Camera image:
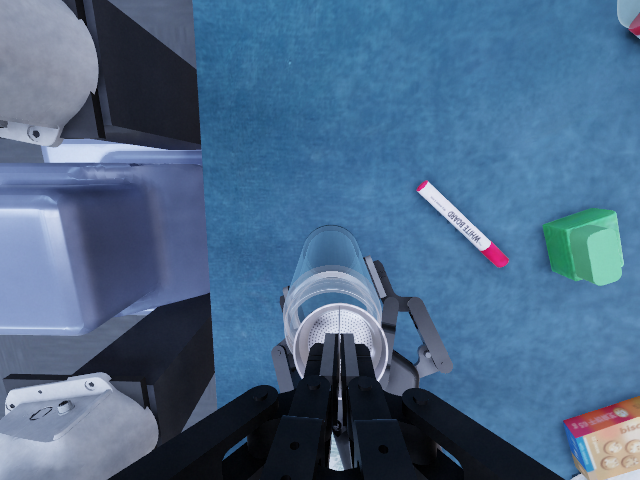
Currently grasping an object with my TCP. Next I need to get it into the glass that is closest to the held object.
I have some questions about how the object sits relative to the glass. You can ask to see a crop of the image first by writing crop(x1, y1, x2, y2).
crop(250, 210, 450, 410)
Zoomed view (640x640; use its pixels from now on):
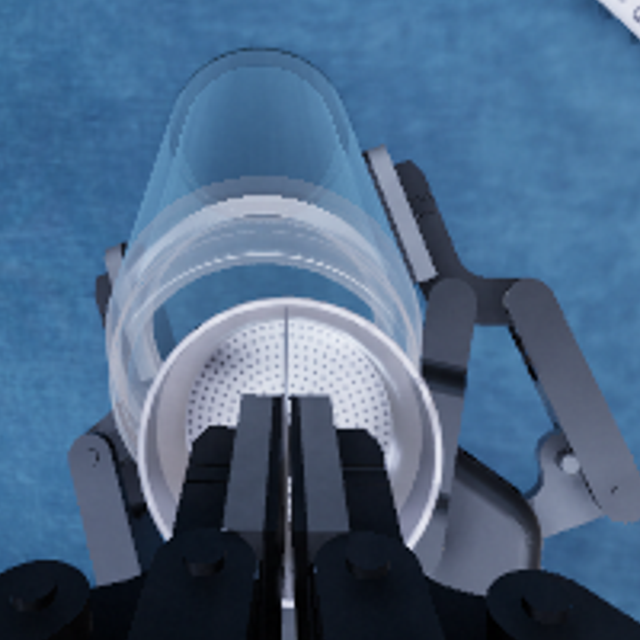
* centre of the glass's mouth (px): (264, 394)
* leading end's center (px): (287, 424)
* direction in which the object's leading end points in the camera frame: [0.06, 0.05, 1.00]
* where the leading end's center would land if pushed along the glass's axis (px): (285, 383)
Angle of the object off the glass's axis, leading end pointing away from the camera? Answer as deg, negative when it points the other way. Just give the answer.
16
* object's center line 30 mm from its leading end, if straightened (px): (295, 539)
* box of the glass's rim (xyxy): [125, 264, 405, 513]
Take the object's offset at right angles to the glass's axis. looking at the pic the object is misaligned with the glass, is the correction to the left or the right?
to the left
